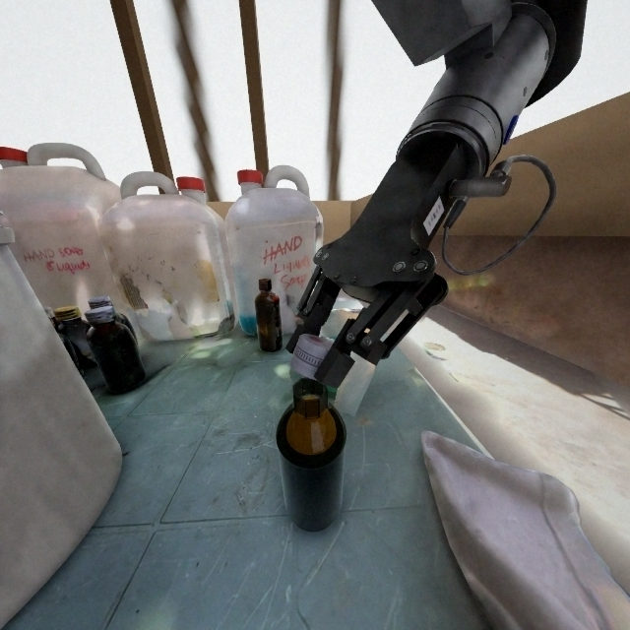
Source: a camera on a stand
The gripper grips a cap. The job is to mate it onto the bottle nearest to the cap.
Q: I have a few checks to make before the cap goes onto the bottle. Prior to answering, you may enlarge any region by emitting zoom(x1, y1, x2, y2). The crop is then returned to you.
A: zoom(250, 320, 350, 420)
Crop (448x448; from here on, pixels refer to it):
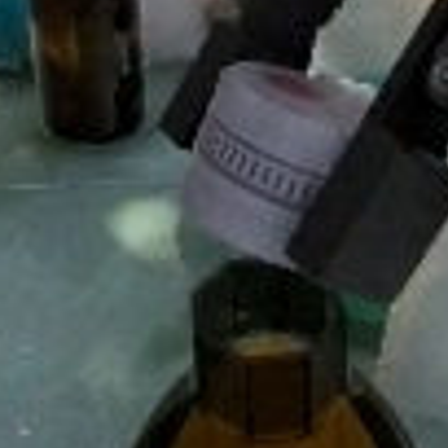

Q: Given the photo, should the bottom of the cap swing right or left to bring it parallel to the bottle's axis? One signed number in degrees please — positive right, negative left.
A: 21.6

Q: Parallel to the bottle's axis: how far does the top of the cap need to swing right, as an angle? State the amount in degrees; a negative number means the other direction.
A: -21.6

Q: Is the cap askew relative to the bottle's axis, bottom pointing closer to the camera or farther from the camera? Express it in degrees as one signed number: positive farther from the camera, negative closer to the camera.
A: -14.1
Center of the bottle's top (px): [267, 304]
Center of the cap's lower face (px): [274, 219]
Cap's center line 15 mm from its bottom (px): [311, 122]
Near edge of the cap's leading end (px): [286, 267]
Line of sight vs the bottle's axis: 49.0 degrees
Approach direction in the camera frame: [0.02, 0.93, 0.37]
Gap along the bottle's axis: 14.2 mm
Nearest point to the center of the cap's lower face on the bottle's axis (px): [265, 223]
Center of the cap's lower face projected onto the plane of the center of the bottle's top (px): [277, 299]
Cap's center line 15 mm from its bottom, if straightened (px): [272, 127]
